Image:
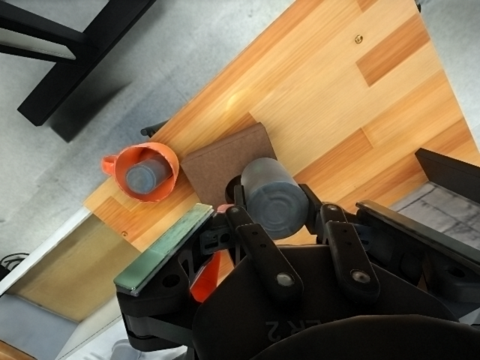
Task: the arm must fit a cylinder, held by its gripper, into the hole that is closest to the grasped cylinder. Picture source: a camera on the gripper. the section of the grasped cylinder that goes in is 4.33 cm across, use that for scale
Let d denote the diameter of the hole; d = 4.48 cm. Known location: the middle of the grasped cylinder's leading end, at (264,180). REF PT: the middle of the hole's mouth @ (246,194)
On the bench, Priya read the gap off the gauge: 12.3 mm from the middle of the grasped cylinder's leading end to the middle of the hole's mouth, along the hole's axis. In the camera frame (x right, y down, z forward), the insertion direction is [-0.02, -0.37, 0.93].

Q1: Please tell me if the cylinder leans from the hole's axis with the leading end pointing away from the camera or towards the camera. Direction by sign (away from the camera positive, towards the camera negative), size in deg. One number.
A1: 1.0
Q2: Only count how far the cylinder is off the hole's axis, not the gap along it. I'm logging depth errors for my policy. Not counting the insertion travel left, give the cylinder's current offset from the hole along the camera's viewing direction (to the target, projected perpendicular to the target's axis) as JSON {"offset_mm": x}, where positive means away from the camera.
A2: {"offset_mm": -16.5}
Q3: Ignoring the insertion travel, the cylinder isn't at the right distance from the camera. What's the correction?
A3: Move it farther from the camera.
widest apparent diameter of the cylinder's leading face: 47 px
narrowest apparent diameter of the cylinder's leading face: 43 px
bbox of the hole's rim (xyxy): [224, 173, 268, 213]
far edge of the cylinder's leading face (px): (268,200)
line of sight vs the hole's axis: 25.5°
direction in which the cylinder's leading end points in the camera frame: [-0.04, -0.35, 0.94]
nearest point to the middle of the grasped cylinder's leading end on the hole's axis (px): (247,199)
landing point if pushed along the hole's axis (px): (262,175)
